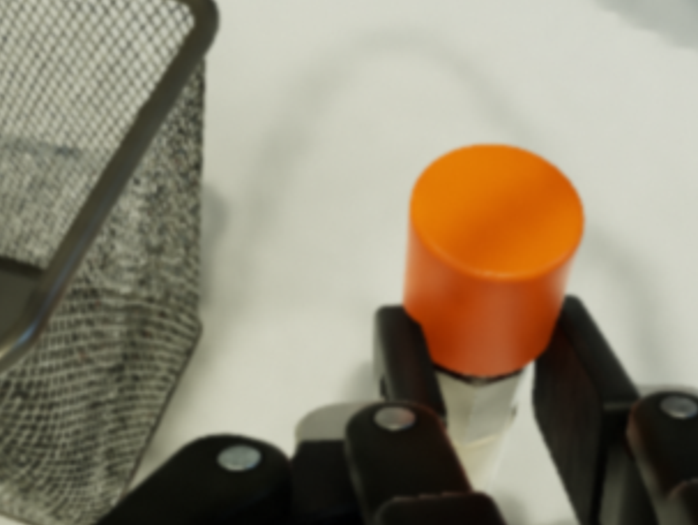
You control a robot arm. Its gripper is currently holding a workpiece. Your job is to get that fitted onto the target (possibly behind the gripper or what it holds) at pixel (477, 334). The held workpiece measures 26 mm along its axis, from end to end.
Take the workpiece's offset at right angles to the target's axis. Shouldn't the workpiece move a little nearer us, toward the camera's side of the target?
Yes
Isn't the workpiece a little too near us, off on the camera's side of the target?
No
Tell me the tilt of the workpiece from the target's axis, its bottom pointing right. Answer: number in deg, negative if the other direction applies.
0.3
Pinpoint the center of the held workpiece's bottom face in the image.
[479, 312]
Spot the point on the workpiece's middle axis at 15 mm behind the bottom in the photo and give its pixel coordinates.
[489, 255]
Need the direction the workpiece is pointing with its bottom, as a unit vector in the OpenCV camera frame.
[0.03, 0.49, 0.87]
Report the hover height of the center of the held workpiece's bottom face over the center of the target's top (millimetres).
3.7
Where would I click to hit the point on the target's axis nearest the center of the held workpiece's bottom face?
[480, 321]
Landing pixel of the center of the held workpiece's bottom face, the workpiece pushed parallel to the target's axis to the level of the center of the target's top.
[476, 324]
